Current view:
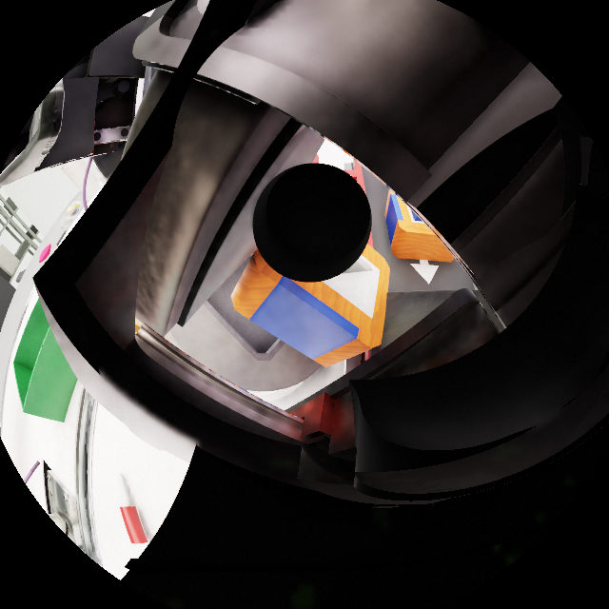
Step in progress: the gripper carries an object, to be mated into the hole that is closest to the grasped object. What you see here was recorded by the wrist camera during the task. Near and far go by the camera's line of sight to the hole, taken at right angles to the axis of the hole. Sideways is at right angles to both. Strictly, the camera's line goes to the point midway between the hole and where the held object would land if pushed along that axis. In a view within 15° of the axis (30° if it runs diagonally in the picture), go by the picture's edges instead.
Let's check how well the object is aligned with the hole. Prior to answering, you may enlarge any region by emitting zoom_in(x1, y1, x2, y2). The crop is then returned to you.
zoom_in(150, 190, 440, 480)
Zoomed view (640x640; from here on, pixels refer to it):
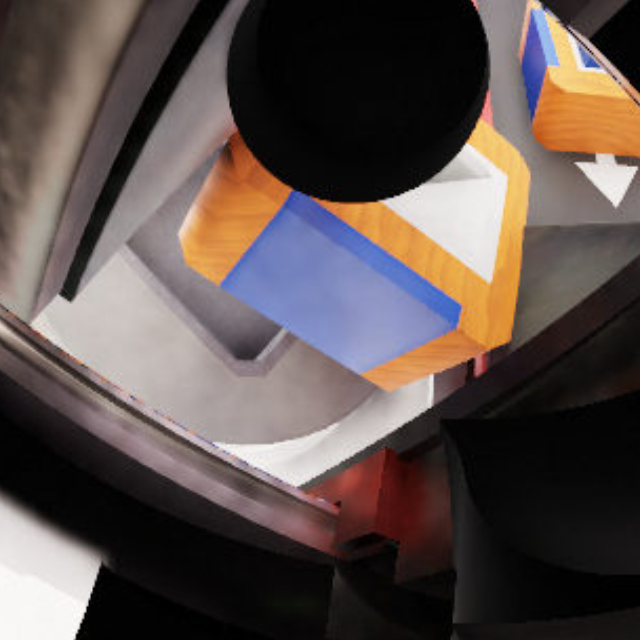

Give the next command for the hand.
Swing the object's tail end 3.0° away from the camera, pivoting on its leading end. Turn it 13.9° clockwise, as seen from its tail end. Shift the object 21.1 mm left and 5.1 mm away from the camera. Then push it straight in.

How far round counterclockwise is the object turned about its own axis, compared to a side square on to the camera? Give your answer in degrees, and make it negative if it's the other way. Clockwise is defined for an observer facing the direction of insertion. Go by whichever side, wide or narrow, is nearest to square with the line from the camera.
16.0
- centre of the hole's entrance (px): x=238, y=225
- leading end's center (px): x=339, y=231
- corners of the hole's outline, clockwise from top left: x=88, y=201, x=233, y=115, x=362, y=245, x=250, y=373
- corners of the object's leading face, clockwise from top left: x=286, y=94, x=455, y=219, x=404, y=402, x=165, y=250
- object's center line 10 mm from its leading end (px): x=360, y=211
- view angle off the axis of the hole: 38.6°
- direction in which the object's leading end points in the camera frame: [-0.50, 0.43, 0.75]
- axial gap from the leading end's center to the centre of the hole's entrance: 31.1 mm
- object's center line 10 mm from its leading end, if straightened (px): x=361, y=210
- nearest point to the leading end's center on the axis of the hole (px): x=285, y=163
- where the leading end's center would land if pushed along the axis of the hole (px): x=283, y=283
